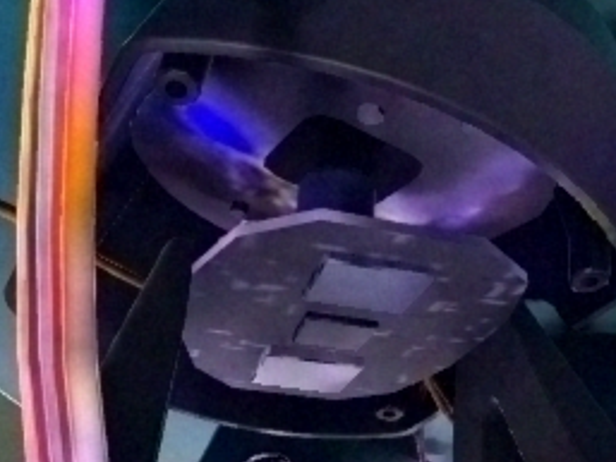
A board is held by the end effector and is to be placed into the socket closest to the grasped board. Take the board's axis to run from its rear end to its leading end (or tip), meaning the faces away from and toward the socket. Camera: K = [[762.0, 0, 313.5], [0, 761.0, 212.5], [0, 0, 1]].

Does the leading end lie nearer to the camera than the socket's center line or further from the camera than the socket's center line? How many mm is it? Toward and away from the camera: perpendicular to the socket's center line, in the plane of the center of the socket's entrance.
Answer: nearer, 0.1 mm
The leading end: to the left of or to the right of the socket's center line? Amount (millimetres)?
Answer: left, 0.1 mm
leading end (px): (336, 182)
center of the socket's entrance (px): (340, 166)
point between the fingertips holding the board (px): (337, 288)
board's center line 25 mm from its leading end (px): (329, 335)
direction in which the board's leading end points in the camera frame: [0.06, -0.87, 0.49]
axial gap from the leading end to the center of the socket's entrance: 3.2 mm
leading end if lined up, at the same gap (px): (337, 183)
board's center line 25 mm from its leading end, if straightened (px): (307, 332)
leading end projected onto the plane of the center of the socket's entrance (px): (340, 165)
